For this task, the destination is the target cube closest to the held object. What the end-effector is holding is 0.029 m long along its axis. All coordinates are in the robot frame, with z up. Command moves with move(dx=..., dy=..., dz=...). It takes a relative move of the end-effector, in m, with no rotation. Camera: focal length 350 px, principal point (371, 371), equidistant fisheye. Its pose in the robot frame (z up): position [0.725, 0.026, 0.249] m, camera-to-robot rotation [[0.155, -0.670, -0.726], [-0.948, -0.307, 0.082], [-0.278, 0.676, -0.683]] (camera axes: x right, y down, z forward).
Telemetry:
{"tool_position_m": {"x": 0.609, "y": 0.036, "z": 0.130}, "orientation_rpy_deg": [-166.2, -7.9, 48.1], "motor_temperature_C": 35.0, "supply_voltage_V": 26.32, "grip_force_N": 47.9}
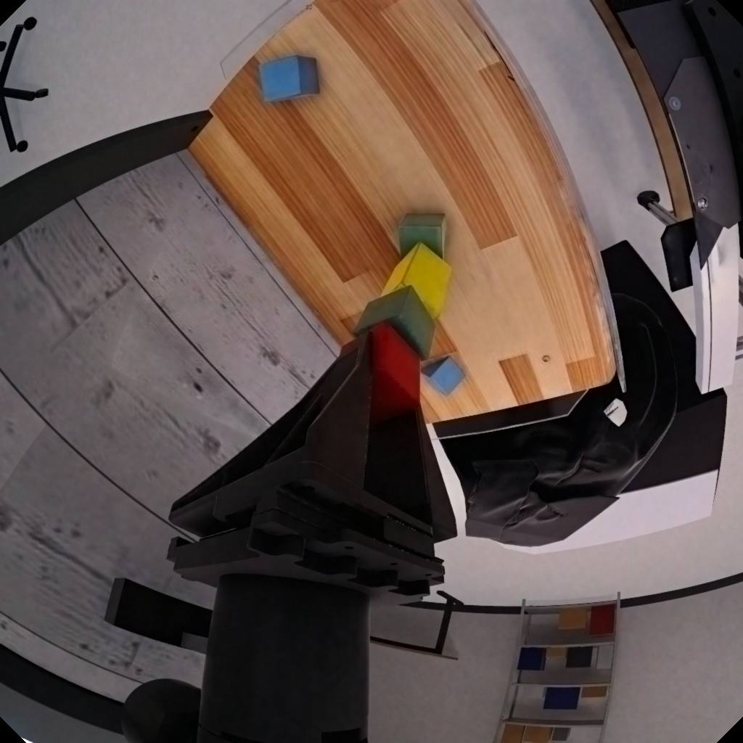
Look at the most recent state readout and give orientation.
[-166.2, -7.9, 48.1]

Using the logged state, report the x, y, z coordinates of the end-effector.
{"x": 0.609, "y": 0.036, "z": 0.130}

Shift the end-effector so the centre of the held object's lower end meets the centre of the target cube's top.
move(dx=0.002, dy=-0.003, dz=-0.005)
